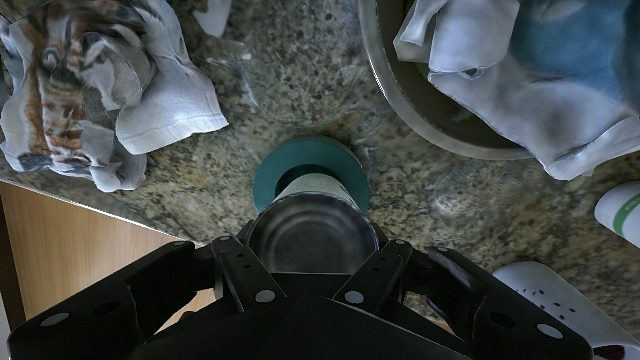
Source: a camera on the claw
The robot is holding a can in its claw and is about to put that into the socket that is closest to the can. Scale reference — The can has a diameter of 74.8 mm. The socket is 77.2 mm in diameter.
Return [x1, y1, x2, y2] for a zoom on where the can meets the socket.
[200, 70, 490, 360]
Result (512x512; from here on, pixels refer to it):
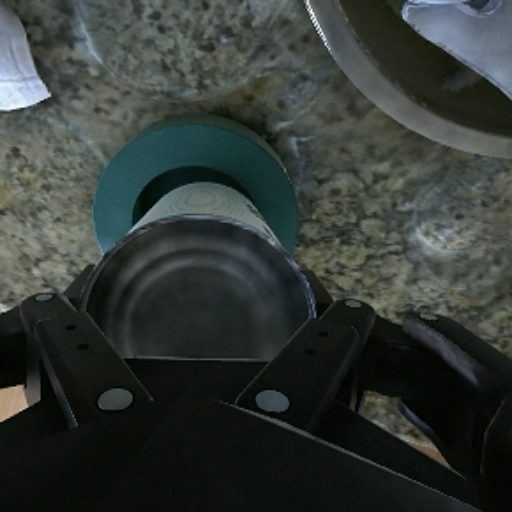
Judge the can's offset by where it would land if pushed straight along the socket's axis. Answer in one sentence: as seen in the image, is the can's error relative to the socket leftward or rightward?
Its error is rightward.
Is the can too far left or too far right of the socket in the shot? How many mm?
Right, 7.0 mm
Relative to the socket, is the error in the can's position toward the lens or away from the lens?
Away from the lens
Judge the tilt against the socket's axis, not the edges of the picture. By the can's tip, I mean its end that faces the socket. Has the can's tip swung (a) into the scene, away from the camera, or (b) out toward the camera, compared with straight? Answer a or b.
a
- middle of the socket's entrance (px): (194, 226)
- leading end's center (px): (204, 244)
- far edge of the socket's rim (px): (188, 278)
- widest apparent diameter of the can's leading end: 127 px
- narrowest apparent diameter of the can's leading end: 123 px
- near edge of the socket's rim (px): (202, 166)
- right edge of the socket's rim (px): (257, 234)
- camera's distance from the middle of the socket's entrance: 23.8 cm
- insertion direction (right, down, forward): [0.03, -0.39, 0.92]
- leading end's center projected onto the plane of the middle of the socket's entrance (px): (205, 235)
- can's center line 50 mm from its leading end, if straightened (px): (199, 297)
